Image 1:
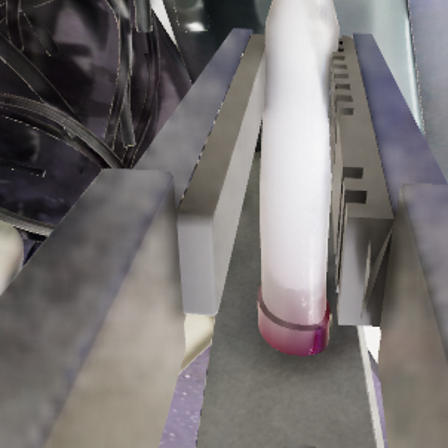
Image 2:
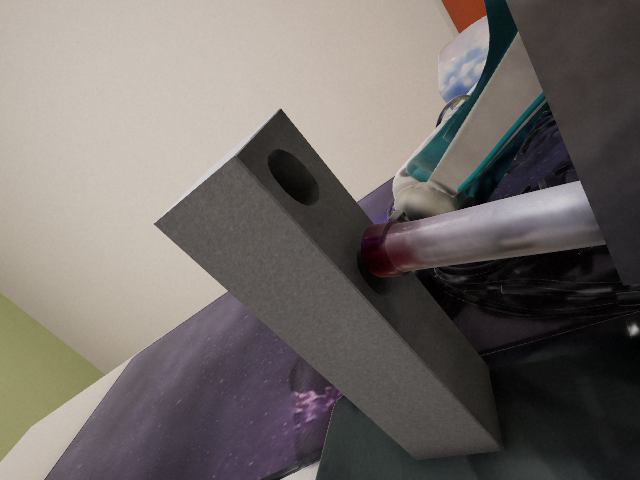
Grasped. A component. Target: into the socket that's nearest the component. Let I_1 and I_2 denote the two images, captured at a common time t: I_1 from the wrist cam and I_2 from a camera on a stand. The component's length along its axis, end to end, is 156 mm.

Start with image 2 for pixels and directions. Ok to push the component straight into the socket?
Not yet. Swing the component's tail end 14° up in the image and 8° farther from the camera, pivoting on its leading end. Move the component 4.5 mm down in the image and 2.9 mm farther from the camera. Then push it straight in.
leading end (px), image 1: (293, 328)
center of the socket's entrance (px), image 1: (296, 321)
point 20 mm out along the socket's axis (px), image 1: (275, 252)
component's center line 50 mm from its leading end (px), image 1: (303, 98)
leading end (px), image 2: (377, 251)
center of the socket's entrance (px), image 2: (375, 270)
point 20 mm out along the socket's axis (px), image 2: (442, 240)
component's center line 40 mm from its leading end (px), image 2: (552, 221)
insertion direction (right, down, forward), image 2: [-0.76, 0.42, 0.50]
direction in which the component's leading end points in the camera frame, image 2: [-0.76, 0.17, 0.63]
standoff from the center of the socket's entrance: 4.3 mm
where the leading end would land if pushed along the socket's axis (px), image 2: (364, 257)
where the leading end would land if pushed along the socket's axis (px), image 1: (297, 342)
